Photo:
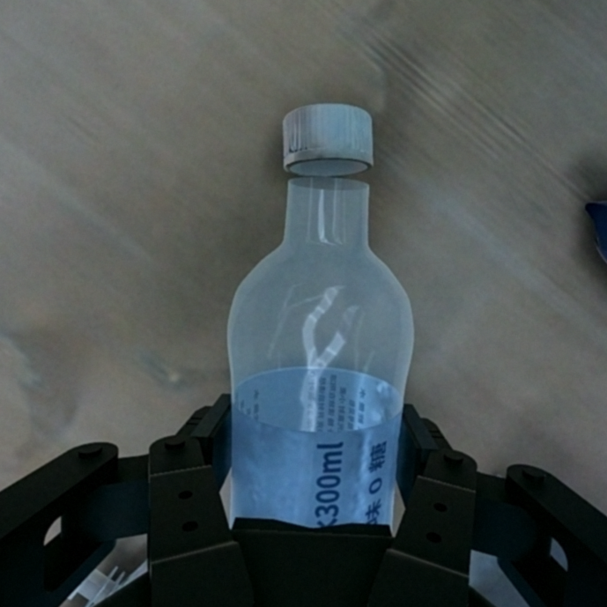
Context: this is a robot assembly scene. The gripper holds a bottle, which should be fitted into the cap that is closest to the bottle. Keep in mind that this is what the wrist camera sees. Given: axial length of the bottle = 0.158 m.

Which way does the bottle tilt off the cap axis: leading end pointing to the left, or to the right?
right
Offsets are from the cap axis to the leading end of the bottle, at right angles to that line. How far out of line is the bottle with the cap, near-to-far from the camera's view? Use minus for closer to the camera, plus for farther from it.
-15 mm
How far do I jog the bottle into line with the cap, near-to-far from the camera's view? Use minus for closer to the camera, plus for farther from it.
+15 mm
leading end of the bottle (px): [328, 184]
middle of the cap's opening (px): [328, 168]
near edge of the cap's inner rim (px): [328, 159]
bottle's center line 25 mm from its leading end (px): [324, 262]
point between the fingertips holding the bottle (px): [316, 426]
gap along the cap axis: 8 mm
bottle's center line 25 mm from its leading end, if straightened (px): [330, 262]
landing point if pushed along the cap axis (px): [328, 158]
